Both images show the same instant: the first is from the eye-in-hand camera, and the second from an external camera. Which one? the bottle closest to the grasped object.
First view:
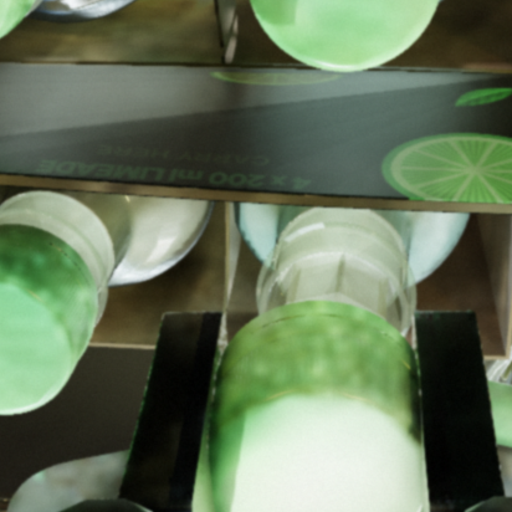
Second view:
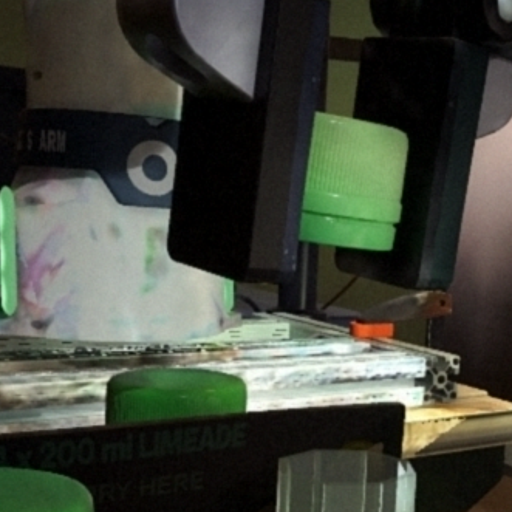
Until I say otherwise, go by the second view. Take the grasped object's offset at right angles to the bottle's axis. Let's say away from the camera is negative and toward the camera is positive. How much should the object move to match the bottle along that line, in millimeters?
+11 mm
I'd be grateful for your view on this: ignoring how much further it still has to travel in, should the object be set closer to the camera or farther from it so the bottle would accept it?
closer
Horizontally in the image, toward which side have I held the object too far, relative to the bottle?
The left.
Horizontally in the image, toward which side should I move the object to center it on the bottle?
The right.
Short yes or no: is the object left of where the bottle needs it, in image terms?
Yes
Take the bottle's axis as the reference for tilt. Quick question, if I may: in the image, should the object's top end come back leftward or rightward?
It should come back 5° leftward.
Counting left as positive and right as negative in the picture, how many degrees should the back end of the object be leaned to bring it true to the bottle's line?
5°
